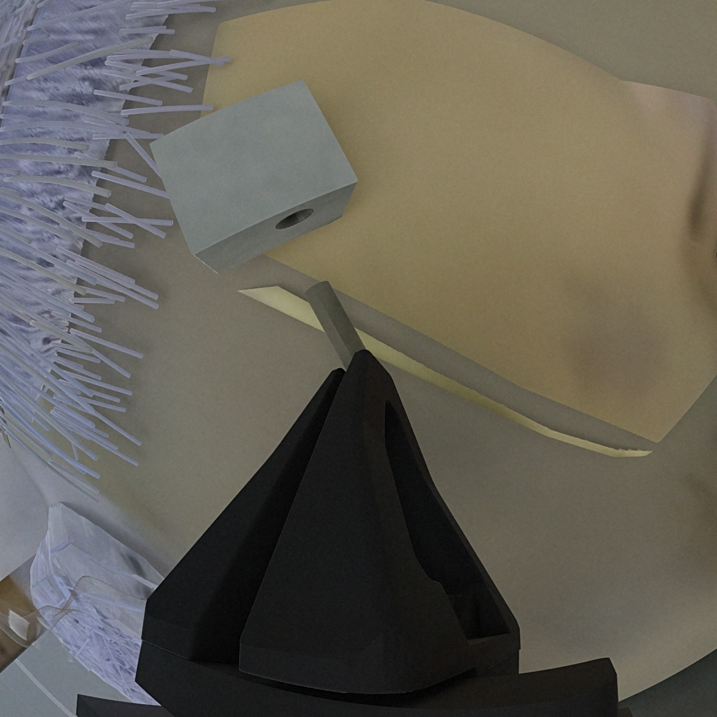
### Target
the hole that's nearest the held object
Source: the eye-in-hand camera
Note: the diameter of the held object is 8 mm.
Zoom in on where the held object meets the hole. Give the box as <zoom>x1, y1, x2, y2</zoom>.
<zoom>180, 200, 380, 400</zoom>
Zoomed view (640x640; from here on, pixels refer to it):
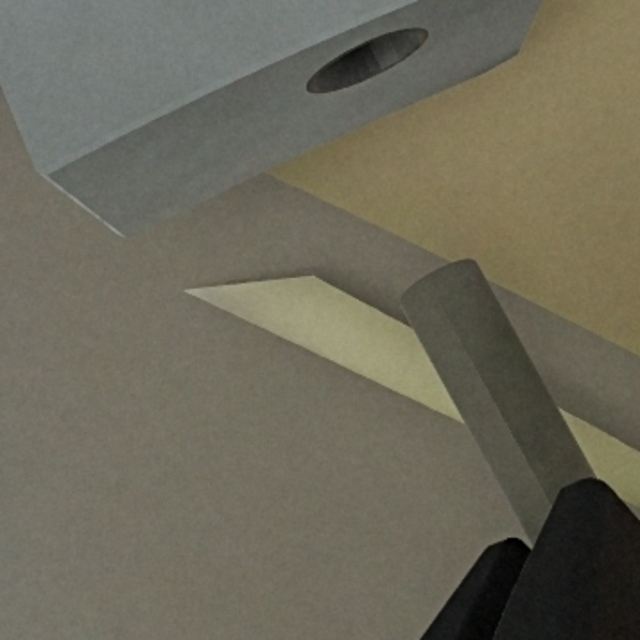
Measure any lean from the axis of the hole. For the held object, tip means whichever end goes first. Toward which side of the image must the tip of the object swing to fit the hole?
Right
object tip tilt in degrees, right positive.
-3
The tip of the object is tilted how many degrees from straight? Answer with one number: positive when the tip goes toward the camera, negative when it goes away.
-8°
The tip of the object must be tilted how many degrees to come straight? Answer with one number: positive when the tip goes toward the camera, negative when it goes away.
+8°
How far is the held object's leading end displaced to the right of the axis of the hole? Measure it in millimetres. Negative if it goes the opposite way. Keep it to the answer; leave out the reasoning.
-2.9
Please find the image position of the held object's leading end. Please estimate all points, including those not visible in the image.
(436, 279)
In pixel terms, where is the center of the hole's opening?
(367, 61)
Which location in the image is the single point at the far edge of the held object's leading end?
(441, 287)
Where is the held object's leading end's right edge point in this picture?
(474, 258)
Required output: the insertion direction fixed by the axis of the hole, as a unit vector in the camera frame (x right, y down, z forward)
[-0.43, -0.89, -0.14]
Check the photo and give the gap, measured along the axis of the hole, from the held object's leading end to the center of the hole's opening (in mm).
21.0 mm
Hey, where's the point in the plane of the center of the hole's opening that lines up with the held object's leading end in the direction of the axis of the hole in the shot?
(340, 78)
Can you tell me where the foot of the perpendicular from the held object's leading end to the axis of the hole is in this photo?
(464, 264)
